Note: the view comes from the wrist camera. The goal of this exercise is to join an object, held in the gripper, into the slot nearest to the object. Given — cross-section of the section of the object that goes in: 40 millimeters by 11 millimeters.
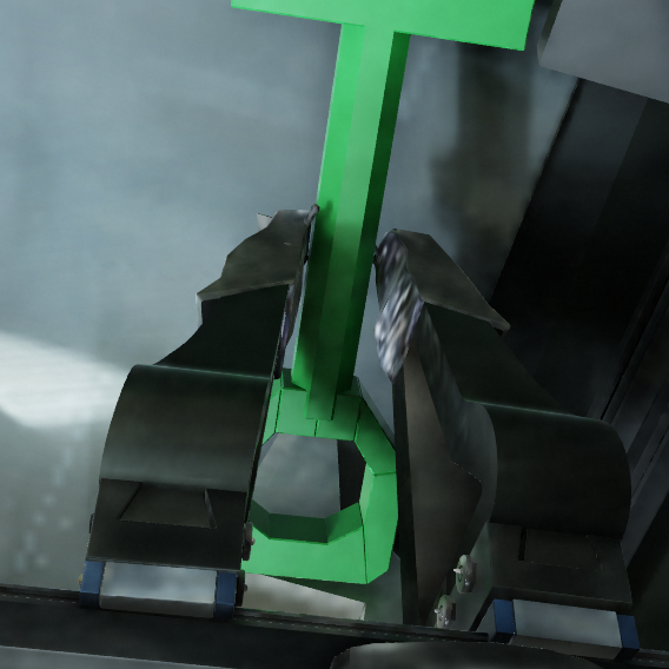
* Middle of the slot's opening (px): (268, 598)
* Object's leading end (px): (292, 564)
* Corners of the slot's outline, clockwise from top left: (182, 552), (366, 603), (359, 646), (167, 594)
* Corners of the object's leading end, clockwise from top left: (212, 543), (369, 558), (374, 585), (210, 570)
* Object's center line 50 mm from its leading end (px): (325, 349)
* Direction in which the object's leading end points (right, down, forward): [-0.14, 0.92, 0.36]
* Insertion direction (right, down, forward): [-0.23, 0.80, 0.56]
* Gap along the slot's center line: 4.5 mm
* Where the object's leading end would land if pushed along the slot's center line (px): (287, 578)
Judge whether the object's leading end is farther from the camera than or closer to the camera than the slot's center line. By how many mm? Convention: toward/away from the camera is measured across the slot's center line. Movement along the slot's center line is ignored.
Farther, 7.4 mm
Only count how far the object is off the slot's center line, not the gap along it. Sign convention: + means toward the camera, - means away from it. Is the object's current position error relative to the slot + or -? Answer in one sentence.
The error is -.
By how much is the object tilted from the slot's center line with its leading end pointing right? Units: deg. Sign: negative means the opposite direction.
+7
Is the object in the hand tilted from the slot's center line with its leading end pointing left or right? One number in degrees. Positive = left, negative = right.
-7
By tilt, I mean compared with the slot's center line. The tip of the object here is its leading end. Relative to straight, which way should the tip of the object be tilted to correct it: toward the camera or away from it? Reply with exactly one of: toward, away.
away
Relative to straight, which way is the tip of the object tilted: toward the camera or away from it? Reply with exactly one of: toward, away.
toward
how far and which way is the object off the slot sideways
2.6 mm right
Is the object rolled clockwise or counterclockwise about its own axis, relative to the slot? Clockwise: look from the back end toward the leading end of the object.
Counterclockwise
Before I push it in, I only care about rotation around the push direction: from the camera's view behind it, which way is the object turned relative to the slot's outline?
Counterclockwise
